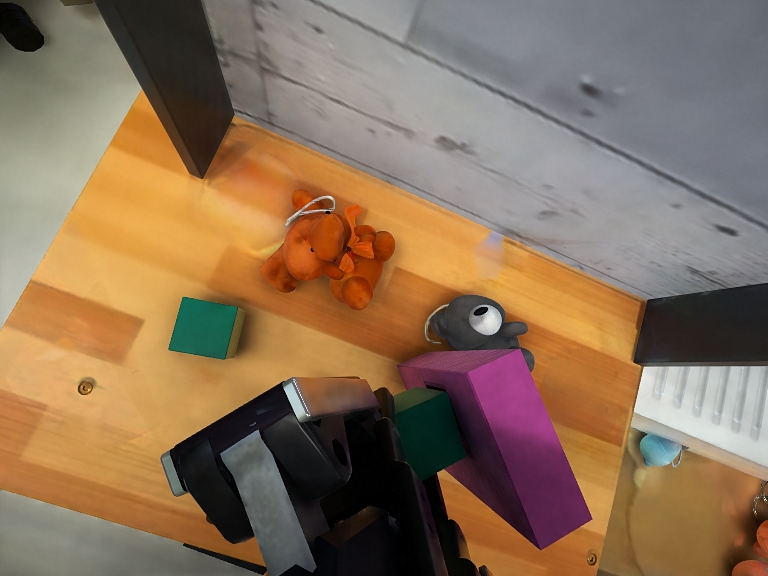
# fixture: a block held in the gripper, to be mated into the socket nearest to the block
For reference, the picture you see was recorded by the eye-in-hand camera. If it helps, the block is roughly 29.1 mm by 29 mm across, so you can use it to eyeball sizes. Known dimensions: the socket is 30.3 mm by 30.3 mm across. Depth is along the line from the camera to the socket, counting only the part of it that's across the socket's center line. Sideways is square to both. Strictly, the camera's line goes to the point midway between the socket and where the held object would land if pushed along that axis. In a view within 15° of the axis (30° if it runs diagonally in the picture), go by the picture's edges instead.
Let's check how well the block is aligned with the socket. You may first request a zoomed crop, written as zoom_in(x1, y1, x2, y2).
zoom_in(350, 370, 510, 530)
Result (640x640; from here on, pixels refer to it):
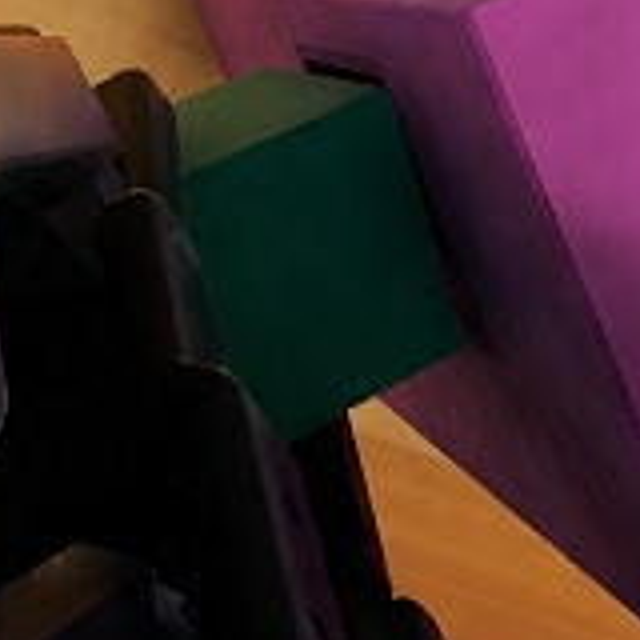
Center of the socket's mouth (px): (386, 186)
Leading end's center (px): (359, 195)
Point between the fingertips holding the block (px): (154, 260)
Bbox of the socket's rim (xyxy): [301, 57, 486, 339]
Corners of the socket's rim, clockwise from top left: (301, 57), (380, 76), (486, 339), (391, 281)
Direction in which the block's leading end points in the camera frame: [0.88, -0.25, 0.41]
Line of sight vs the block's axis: 64.7°
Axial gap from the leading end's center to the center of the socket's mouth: 0.0047 m
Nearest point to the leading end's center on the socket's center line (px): (351, 202)
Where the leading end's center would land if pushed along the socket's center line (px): (395, 178)
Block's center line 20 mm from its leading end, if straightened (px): (203, 269)
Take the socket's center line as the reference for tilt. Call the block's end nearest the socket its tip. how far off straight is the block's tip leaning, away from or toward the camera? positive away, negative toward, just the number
+11.9°
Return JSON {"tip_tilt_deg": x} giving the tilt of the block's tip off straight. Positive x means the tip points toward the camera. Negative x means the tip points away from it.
{"tip_tilt_deg": -11.9}
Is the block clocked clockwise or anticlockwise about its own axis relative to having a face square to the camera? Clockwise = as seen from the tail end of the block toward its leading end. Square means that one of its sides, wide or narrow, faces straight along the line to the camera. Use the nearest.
Clockwise
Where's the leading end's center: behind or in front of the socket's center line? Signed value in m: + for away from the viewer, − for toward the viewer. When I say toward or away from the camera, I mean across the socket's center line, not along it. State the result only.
-0.0052
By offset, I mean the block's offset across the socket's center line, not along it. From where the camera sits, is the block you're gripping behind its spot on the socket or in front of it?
In front
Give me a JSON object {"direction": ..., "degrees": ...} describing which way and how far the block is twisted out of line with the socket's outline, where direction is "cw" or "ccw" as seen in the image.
{"direction": "cw", "degrees": 5.0}
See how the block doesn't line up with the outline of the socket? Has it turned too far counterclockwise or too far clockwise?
clockwise
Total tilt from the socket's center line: 11.9°
